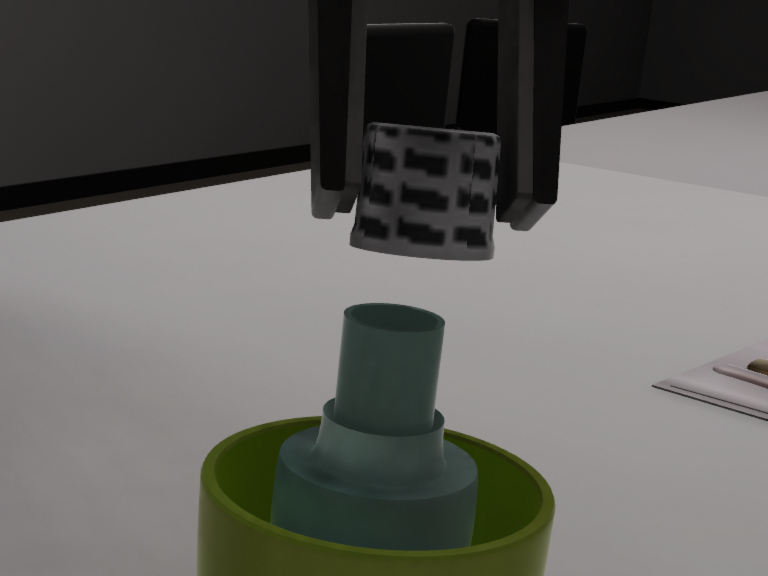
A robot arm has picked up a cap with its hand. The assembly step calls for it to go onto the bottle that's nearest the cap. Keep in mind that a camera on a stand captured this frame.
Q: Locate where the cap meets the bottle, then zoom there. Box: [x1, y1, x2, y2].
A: [290, 110, 590, 410]
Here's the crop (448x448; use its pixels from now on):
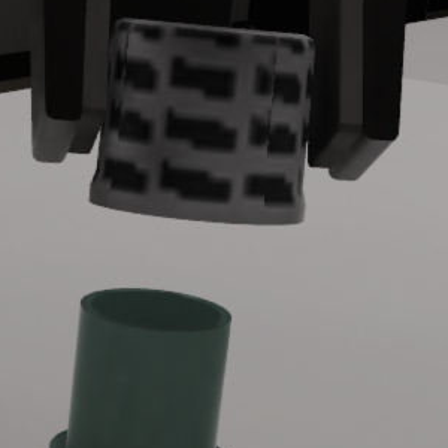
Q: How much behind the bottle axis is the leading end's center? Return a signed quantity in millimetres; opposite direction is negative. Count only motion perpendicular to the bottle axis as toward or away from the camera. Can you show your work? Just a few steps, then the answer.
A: Leading end at (196, 210), bottle at (156, 308)
Gap along the axis ≈ 15.0 mm
Pushed straight on, it lands at (184, 323)
Its miss has a component of 12.0 px toward the viewer
Scale that way ≈ 2.06 px/mm
Offset = 12.0 / 2.06 = 5.8 mm
=> -5.8
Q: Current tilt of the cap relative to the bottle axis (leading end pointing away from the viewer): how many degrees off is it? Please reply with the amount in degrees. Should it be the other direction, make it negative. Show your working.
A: Leading end at (196, 210)
20 mm back along its center line: (211, 51)
If it were straight, that would be at (213, 53)
The difference has a component of 2.6 px away from the viewer
At about 1.08 px/mm, that's 2.6 / 1.08 = 2.4 mm
Its back end leans asin(2.4 / 20) = 7° that way, so its leading end points toward the viewer
=> -7
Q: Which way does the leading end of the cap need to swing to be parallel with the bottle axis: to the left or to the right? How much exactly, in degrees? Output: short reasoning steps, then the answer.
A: Leading end at (196, 210)
20 mm back along its center line: (211, 51)
If it were straight, that would be at (213, 53)
The difference has a component of 1.5 px to the left
At about 8.02 px/mm, that's 1.5 / 8.02 = 0.2 mm
Its back end leans asin(0.2 / 20) = 1° that way, so its leading end points to the right
=> Left, 1°
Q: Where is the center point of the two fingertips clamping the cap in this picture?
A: (210, 143)
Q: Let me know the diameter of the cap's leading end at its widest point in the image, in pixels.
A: 216 px
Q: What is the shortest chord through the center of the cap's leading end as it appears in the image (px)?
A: 20 px
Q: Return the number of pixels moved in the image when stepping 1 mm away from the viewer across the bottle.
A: 2.0
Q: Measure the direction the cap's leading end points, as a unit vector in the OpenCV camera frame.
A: [-0.09, 0.99, 0.13]
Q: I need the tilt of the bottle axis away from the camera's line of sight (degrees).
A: 75°
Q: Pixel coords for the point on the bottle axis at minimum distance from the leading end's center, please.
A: (167, 197)
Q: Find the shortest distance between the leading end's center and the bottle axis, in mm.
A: 7.0 mm
